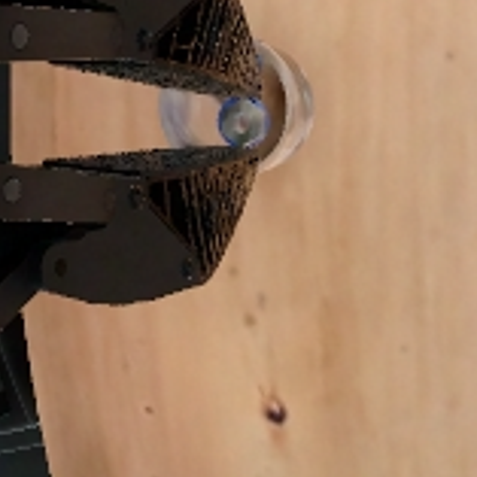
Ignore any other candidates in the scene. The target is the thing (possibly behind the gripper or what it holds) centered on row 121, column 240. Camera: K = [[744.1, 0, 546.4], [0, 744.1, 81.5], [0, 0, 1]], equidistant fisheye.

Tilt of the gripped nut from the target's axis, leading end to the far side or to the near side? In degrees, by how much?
Can't tell exactly from this view: probably between 16 deg to the near side and 31 deg to the far side. I'd look again from closer, or from another side.
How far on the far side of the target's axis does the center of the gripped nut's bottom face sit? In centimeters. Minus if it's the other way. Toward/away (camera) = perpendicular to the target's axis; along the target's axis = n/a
-0.85
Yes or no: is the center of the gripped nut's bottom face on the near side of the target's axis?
yes
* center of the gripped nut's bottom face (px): (246, 122)
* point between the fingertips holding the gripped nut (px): (245, 122)
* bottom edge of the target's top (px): (240, 148)
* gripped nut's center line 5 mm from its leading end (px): (240, 122)
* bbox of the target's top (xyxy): [217, 95, 265, 148]
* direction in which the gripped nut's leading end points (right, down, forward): [-0.07, 0.06, 1.00]
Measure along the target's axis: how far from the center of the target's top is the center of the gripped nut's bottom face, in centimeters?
Hard to tell from this far: probably 1.40 to 3.80 cm. A closer look would help.
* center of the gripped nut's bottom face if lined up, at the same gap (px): (218, 120)
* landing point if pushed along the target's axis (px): (267, 123)
